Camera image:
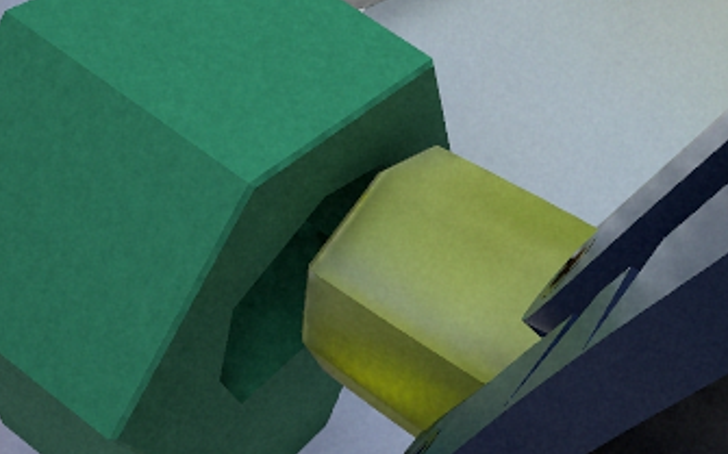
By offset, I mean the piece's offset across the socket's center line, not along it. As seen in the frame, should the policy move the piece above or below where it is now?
Below

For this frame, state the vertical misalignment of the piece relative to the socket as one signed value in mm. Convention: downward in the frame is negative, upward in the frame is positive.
+7.6 mm

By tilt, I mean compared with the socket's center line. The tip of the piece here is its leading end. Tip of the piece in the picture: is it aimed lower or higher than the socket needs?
lower

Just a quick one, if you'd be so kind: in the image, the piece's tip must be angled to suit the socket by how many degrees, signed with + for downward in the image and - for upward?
-2°

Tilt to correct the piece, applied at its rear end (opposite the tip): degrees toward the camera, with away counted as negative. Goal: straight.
-6°

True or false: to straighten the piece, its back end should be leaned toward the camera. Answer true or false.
false
